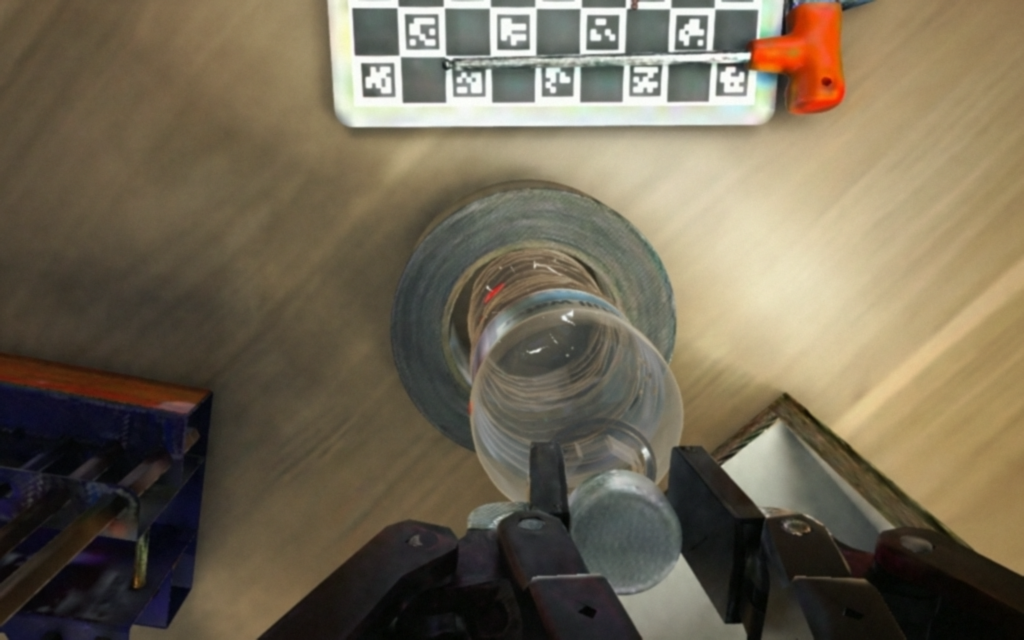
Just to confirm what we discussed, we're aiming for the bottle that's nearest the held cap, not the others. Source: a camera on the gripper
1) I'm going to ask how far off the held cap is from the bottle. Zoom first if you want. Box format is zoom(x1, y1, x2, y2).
zoom(500, 390, 730, 620)
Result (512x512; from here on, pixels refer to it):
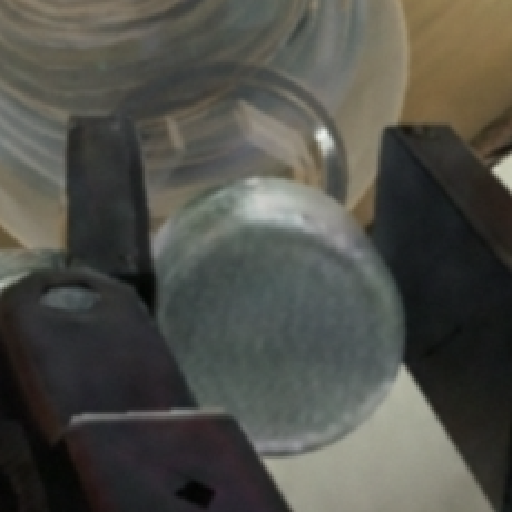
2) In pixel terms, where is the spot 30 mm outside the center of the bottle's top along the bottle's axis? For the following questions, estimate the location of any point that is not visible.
[288, 387]
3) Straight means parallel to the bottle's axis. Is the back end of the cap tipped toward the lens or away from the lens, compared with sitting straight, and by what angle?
Toward the lens, 2°
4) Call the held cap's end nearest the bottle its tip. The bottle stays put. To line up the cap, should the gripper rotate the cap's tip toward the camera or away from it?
Rotate the tip 2° toward the camera.
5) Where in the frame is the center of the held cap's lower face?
[259, 293]
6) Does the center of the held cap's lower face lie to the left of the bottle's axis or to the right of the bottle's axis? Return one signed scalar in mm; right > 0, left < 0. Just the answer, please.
0.3
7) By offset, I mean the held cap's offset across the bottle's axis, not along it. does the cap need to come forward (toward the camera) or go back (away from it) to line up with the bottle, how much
forward, 6.2 mm
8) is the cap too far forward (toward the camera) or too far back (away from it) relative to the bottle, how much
too far back, 6.2 mm
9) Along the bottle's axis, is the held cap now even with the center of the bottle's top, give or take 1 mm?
no
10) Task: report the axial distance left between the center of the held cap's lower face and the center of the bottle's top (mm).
5.1 mm
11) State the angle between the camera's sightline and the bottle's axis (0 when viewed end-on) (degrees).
30°
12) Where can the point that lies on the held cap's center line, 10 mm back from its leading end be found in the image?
[279, 344]
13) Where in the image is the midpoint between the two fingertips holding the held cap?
[253, 203]
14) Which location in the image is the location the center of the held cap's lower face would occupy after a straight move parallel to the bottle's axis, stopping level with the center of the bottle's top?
[250, 268]
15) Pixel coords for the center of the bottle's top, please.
[229, 221]
